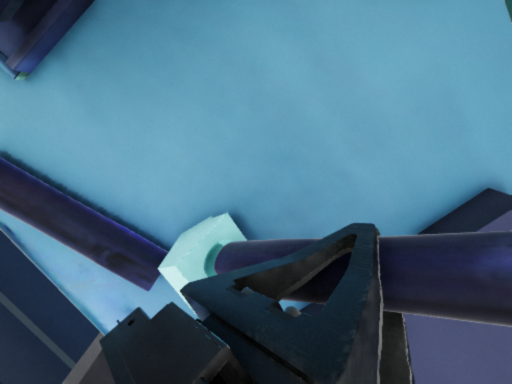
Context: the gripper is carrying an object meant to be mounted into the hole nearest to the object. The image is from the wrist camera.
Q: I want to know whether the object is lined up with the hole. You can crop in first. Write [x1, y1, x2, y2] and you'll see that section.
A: [140, 100, 400, 360]
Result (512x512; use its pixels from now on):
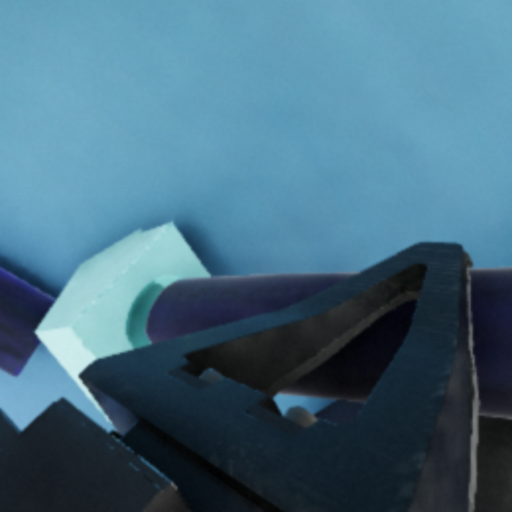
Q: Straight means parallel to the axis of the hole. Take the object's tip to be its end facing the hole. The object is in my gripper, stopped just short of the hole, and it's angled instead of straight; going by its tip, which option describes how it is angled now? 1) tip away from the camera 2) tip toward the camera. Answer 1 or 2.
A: 2
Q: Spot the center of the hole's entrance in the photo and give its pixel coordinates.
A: (171, 329)
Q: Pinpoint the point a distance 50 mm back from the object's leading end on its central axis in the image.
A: (302, 332)
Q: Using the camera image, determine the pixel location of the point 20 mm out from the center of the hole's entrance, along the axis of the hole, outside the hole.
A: (208, 325)
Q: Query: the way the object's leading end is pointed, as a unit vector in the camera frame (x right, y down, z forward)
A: [-0.75, 0.16, 0.64]
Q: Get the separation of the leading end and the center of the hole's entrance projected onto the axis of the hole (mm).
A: 5.8 mm
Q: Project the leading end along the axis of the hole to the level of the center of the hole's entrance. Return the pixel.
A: (171, 329)
